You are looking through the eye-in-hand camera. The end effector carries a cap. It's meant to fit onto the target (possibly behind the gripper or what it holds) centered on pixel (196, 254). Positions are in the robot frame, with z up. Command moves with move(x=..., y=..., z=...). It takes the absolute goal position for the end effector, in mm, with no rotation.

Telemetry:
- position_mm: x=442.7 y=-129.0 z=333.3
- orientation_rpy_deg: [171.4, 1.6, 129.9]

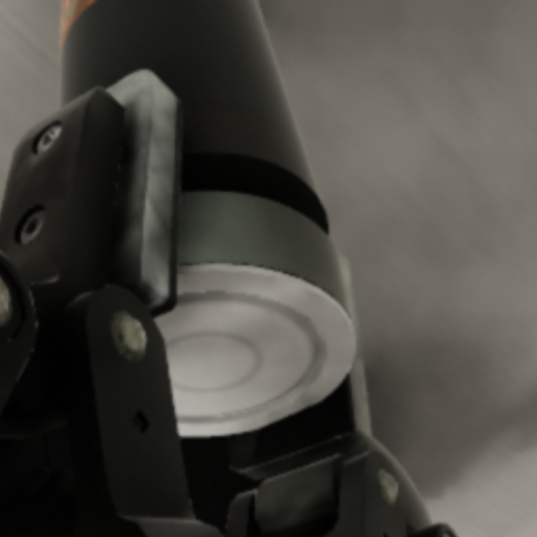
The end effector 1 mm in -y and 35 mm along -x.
move(x=407.7, y=-130.0, z=333.3)
